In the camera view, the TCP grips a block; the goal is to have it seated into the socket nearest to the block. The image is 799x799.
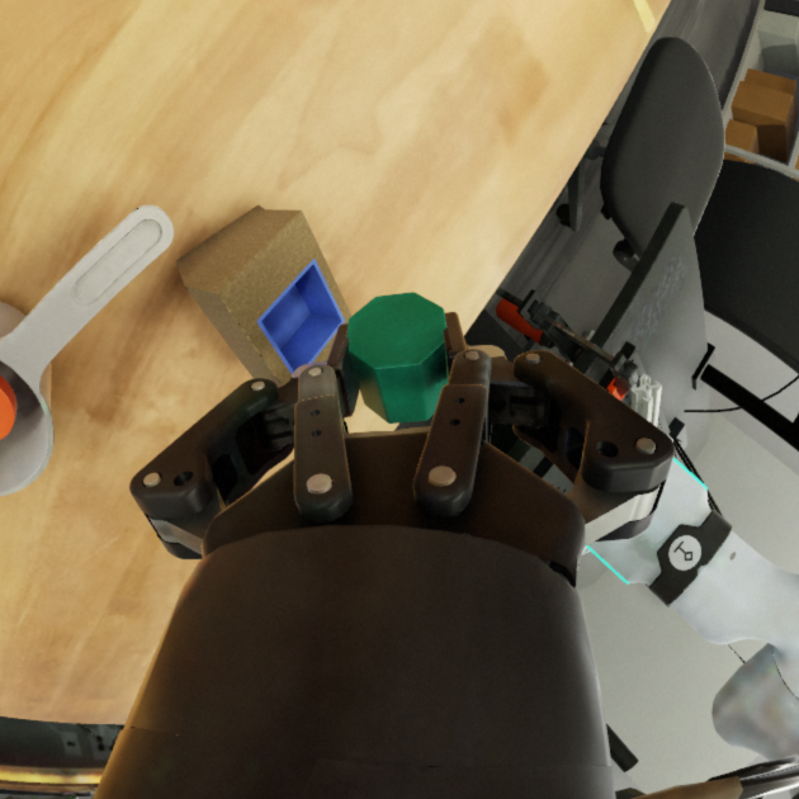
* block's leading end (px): (370, 337)
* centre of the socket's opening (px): (305, 321)
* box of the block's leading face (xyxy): [345, 293, 391, 377]
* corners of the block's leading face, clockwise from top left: (345, 320), (378, 293), (391, 352), (363, 377)
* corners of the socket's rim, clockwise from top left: (313, 263), (341, 321), (297, 376), (261, 321)
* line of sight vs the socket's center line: 47 degrees
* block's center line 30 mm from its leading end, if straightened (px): (431, 354)
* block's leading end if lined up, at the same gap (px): (368, 337)
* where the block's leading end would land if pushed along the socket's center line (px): (306, 321)
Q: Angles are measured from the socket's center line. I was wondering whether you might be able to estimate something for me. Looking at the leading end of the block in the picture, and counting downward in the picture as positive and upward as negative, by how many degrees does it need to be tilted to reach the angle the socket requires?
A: +15°
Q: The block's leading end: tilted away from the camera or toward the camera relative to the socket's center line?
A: away
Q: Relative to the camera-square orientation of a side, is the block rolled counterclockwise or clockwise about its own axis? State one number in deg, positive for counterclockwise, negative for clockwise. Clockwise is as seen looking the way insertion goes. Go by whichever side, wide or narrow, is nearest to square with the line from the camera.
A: -27
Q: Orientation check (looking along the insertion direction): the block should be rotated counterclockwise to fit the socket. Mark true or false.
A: True
